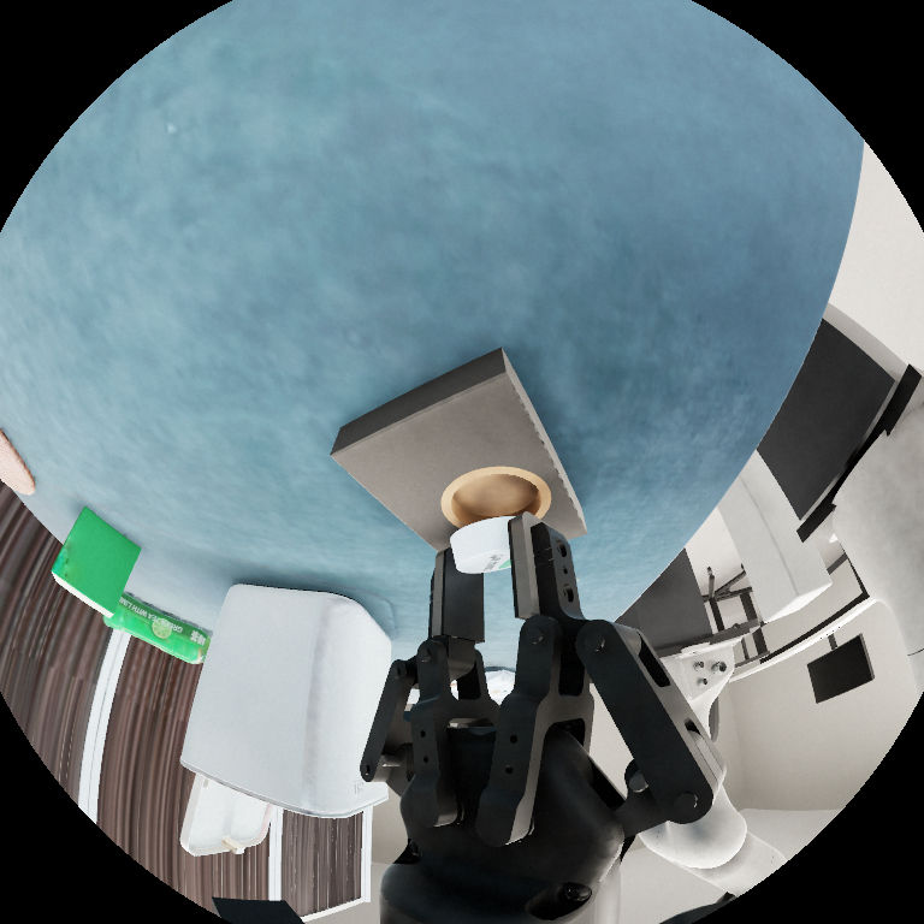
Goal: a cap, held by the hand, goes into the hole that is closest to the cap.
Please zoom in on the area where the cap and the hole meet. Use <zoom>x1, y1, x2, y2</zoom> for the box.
<zoom>420, 430, 600, 610</zoom>
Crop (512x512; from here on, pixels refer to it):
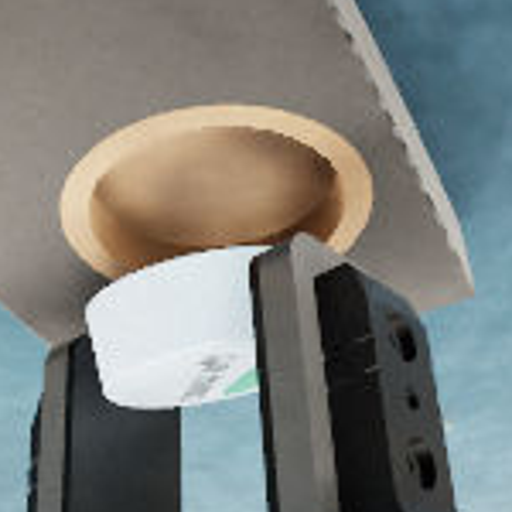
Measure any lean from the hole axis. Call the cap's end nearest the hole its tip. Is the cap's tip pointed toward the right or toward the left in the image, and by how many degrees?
Toward the left, 8°
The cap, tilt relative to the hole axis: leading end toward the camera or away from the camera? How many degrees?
Toward, 15 deg
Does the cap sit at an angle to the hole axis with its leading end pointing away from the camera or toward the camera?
Toward
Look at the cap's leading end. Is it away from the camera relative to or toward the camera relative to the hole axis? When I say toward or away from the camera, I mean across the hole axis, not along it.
Away
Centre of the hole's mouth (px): [217, 214]
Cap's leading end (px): [202, 293]
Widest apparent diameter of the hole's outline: 258 px
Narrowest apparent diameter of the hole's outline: 158 px
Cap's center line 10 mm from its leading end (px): [216, 360]
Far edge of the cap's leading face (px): [200, 326]
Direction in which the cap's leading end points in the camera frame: [-0.17, -0.85, 0.50]
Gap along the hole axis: 0.0070 m
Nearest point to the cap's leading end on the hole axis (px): [220, 255]
